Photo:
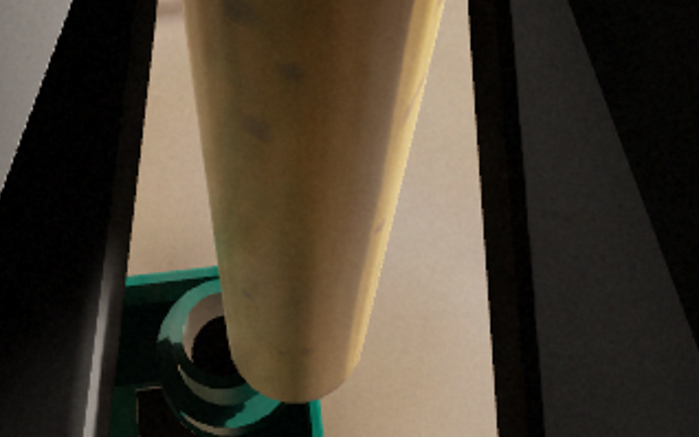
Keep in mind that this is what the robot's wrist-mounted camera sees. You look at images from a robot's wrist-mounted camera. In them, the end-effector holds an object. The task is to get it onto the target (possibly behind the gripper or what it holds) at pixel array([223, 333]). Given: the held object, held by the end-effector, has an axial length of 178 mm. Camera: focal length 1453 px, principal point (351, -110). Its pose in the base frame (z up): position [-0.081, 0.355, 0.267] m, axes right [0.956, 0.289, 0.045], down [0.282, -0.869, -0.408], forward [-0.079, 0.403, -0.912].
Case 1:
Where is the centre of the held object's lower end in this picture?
(296, 332)
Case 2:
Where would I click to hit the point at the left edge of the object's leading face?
(228, 332)
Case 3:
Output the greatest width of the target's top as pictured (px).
111
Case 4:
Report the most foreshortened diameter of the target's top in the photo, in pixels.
105
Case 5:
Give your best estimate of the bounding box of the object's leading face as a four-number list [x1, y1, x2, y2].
[228, 265, 363, 403]
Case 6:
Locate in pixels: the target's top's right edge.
(276, 334)
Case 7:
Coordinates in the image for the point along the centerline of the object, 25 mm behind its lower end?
(298, 289)
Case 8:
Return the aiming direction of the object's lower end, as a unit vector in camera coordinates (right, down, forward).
[-0.04, 0.49, 0.87]
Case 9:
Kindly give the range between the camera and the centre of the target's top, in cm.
22.4 cm
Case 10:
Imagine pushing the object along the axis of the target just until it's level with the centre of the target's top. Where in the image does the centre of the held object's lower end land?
(295, 336)
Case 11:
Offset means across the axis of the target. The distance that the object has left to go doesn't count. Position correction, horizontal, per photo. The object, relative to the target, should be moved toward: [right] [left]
Left
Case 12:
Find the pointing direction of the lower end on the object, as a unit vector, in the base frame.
[0.03, -0.09, -1.00]
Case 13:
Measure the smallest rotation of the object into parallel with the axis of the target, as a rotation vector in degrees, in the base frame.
[5, 2, 0]
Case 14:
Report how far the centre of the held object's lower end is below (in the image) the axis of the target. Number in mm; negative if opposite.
+0.4
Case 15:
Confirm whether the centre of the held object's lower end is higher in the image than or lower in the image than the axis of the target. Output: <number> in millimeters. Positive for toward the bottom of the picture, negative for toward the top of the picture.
+0.4
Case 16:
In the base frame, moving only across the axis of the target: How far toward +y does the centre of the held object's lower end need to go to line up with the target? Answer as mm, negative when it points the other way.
-2.7
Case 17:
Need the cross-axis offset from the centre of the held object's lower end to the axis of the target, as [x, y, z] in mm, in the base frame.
[-10.3, -2.7, 0.0]
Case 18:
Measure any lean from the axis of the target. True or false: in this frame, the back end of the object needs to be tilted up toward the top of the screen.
False
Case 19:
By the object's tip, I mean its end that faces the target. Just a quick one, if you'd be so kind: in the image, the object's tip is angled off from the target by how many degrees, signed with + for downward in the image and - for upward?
+5°
